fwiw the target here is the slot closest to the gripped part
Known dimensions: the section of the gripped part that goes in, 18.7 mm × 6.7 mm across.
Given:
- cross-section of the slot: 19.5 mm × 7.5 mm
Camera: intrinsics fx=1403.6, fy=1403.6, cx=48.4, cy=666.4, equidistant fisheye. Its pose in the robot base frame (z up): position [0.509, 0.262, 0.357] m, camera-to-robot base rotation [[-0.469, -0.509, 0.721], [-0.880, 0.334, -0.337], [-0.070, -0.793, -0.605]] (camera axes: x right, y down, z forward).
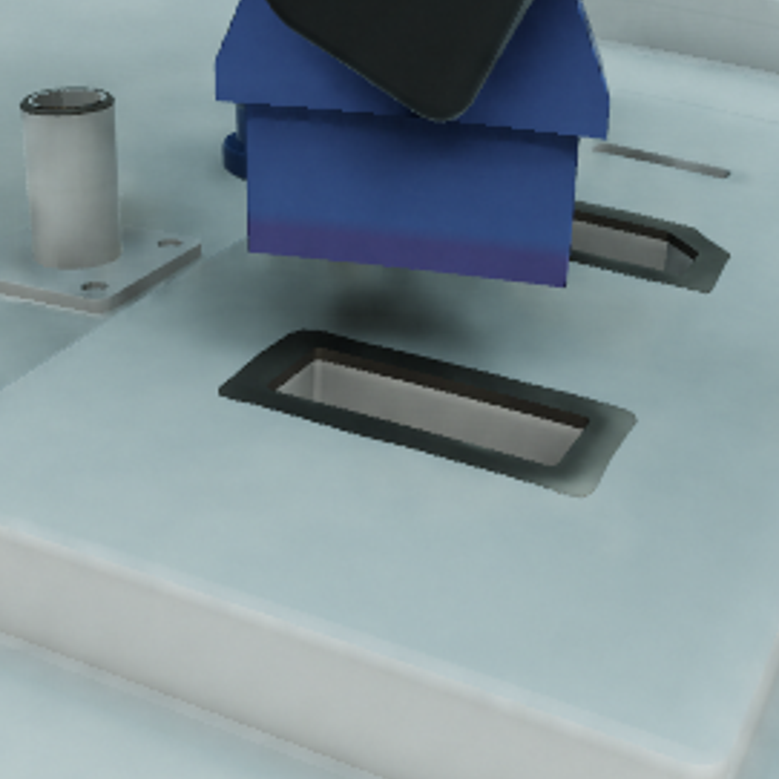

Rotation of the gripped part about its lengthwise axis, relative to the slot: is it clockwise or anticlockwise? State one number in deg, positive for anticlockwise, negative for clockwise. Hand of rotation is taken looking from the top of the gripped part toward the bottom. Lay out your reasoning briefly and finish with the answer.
Across its bottom, its midline runs from (256, 235) to (565, 267)
Matched to the slot, that would run from (272, 219) to (558, 285)
So it's rolled about 19° anticlockwise
Final answer: 19

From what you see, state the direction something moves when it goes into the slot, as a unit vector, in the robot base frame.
[0.00, 0.00, -1.00]

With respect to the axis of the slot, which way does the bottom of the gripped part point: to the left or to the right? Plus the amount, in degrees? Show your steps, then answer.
Bottom at (410, 249)
10 mm back along its center line: (418, 88)
If it were straight, that would be at (416, 87)
The difference has a component of 2.3 px to the right
At about 17.61 px/mm, that's 2.3 / 17.61 = 0.1 mm
Its top leans asin(0.1 / 10) = 1° that way, so its bottom points to the left
Final answer: 1° left

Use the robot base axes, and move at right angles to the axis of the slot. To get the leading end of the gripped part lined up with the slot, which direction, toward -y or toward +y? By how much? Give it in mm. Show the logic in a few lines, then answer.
Move to the right ≈ 1.6 mm, along [-0.68, -0.74, 0.00]
Move further from the camera ≈ -1.1 mm, along [0.74, -0.68, 0.00]
y: 1.6 × -0.74 + -1.1 × -0.68 = -0.4 mm
Final answer: 0.4 mm -y

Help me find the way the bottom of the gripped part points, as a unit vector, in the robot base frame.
[0.02, 0.00, -1.00]

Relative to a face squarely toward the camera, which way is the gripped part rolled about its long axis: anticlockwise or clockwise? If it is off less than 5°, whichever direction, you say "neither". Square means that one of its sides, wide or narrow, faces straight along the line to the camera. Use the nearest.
neither

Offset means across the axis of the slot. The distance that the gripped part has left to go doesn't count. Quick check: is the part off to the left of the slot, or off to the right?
It's off to the left.

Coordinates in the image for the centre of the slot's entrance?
(427, 401)

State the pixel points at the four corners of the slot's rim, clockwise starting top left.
(261, 388), (315, 345), (593, 418), (555, 468)

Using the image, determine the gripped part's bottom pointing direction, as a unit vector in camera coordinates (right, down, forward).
[0.06, 0.78, 0.62]

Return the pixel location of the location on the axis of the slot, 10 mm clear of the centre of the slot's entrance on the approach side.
(437, 250)

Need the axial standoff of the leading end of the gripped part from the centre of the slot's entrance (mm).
9.5
